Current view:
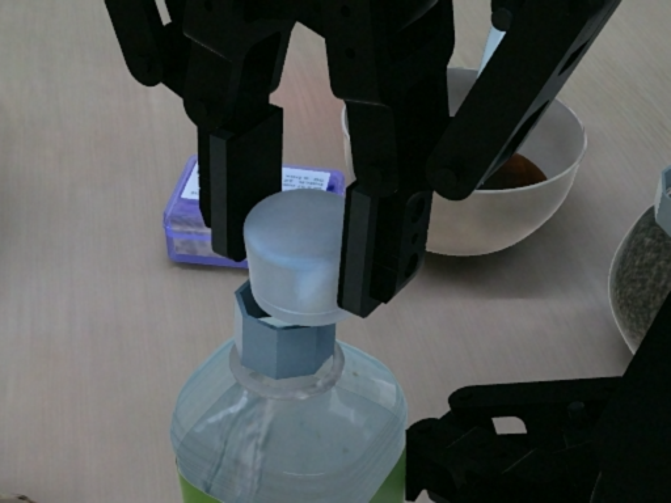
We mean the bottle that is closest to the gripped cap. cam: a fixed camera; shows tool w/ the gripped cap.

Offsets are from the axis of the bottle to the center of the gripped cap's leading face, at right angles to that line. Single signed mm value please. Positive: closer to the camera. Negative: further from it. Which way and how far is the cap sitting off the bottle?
1.5

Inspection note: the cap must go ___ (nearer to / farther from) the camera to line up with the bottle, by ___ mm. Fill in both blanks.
Farther from, 1.5 mm

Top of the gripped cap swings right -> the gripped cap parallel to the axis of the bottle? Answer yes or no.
Yes

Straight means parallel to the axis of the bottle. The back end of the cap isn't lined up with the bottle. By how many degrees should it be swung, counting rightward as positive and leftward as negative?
+3.2°

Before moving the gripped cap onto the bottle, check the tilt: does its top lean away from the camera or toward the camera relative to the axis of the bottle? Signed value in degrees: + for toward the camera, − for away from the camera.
4.3

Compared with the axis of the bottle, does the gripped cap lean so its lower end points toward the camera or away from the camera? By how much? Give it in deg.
4.3 degrees away

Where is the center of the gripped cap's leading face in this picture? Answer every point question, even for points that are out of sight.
(312, 284)

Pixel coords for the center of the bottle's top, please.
(286, 298)

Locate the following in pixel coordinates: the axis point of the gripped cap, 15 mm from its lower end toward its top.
(311, 240)

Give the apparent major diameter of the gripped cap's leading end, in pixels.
122

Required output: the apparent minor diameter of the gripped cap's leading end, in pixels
81

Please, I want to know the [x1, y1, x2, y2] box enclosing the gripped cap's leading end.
[251, 245, 373, 326]

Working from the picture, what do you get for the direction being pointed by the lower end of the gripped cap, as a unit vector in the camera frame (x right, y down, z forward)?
[0.00, 0.76, 0.65]

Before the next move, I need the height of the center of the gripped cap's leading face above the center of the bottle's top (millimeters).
6.1

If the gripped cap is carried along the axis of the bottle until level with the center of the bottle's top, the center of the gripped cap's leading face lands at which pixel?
(311, 302)

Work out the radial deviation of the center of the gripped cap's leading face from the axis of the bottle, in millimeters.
6.9

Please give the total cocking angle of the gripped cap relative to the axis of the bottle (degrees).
5.4
